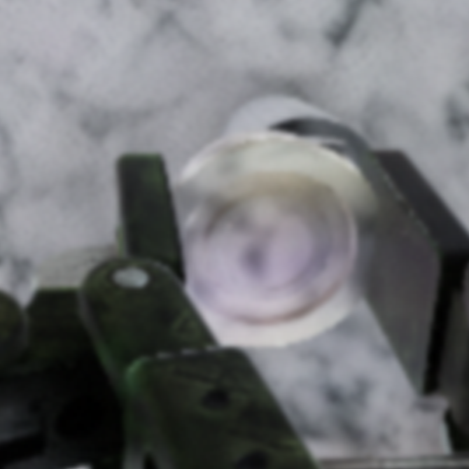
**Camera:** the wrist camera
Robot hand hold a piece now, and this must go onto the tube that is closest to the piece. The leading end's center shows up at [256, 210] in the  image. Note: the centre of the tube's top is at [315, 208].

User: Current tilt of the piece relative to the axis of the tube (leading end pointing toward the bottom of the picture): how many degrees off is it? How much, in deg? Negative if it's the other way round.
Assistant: -18.9
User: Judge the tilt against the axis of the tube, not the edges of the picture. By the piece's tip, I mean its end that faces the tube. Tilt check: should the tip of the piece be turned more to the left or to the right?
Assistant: right
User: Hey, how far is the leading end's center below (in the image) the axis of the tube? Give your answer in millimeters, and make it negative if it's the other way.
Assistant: -0.8
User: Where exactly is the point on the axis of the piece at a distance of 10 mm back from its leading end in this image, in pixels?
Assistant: [265, 241]
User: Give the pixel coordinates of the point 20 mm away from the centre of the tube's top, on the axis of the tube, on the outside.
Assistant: [330, 228]
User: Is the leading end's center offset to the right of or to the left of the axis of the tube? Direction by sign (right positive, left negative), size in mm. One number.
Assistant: -10.4
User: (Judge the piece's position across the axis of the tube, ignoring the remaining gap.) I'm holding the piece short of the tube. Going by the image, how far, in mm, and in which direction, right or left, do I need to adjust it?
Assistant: 10.4 mm, right
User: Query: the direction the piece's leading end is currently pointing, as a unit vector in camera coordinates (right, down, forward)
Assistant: [-0.02, -0.45, 0.89]
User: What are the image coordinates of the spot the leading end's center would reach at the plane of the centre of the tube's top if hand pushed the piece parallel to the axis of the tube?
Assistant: [253, 202]
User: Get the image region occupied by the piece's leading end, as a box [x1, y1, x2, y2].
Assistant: [167, 128, 344, 287]
